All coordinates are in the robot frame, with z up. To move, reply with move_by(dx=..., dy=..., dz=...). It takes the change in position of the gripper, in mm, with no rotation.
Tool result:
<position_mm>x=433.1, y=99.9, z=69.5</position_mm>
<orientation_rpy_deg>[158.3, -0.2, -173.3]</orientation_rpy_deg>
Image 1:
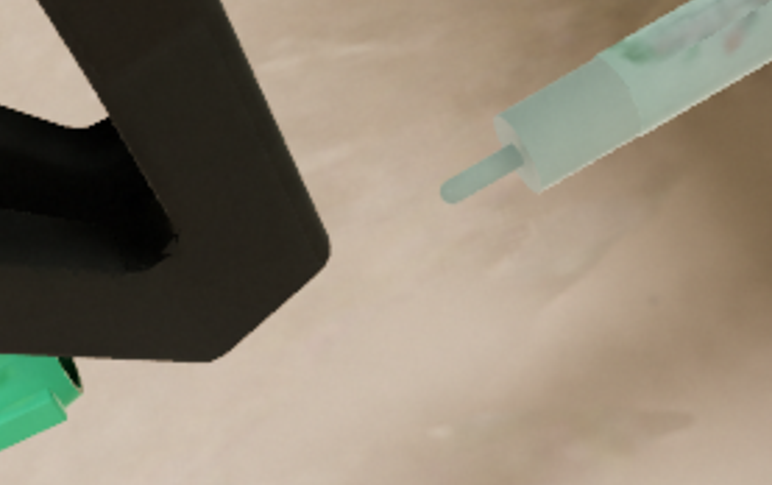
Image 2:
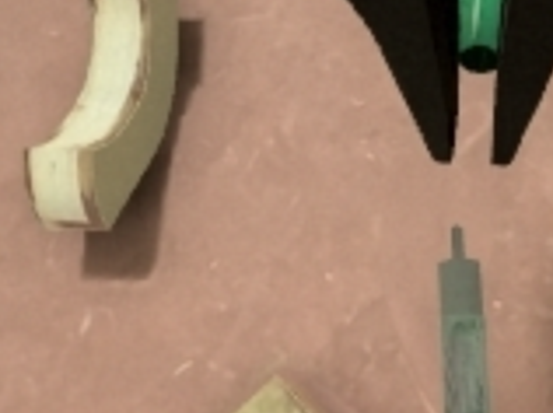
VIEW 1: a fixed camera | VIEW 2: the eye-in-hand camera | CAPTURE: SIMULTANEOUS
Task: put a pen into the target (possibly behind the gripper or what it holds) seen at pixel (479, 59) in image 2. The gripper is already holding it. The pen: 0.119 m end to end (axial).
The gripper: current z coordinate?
69.5 mm
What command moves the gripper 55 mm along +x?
move_by(dx=55.0, dy=0.0, dz=0.0)
